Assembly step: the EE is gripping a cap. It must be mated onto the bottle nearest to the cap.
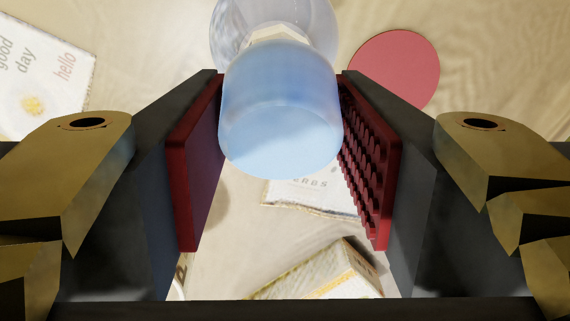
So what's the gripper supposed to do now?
Tilt the cap's rear end 22.5 deg up in the image, pivoting on its leading end. Then guide it straight on.
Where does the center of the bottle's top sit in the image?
[278, 74]
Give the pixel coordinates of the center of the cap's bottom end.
[280, 87]
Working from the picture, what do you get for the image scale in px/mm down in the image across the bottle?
3.1
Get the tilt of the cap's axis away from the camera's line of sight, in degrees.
38.9
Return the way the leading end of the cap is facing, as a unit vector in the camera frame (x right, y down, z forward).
[-0.02, -0.77, 0.64]
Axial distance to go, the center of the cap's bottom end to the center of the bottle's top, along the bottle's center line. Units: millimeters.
Hard to tell from nearly end-on: about 6 to 19 mm. A look from the side would settle it.
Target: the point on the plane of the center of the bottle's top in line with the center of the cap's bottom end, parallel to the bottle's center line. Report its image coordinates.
[278, 73]
